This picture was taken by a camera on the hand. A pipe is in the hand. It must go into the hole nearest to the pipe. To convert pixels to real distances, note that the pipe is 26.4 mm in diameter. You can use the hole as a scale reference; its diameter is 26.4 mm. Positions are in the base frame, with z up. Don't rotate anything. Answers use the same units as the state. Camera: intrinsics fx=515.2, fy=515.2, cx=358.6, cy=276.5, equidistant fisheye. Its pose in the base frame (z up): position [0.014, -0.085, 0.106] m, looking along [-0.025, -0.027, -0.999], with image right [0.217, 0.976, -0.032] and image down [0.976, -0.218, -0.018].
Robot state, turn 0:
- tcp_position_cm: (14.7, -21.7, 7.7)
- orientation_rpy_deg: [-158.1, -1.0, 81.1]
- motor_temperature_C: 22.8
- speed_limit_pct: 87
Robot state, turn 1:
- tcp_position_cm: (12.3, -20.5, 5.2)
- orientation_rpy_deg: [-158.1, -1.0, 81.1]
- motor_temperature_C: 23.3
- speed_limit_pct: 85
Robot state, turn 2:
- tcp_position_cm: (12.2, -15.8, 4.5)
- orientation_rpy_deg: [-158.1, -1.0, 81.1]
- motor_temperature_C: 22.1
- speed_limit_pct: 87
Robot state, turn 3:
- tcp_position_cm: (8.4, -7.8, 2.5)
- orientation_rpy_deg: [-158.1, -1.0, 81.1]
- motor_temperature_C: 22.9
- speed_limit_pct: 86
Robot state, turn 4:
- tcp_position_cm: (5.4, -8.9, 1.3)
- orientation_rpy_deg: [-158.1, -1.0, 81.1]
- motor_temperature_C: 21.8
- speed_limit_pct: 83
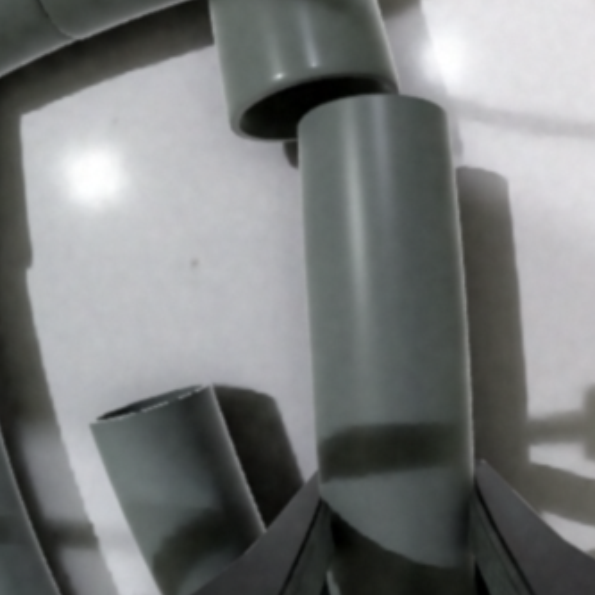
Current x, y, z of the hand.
(5.4, -8.9, 1.3)

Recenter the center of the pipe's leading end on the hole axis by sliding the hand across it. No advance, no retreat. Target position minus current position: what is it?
(0.0, -1.0, -0.3)

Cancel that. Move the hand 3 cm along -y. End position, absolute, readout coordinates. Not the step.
(5.4, -11.9, 1.3)

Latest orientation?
[-158.1, -1.0, 81.1]
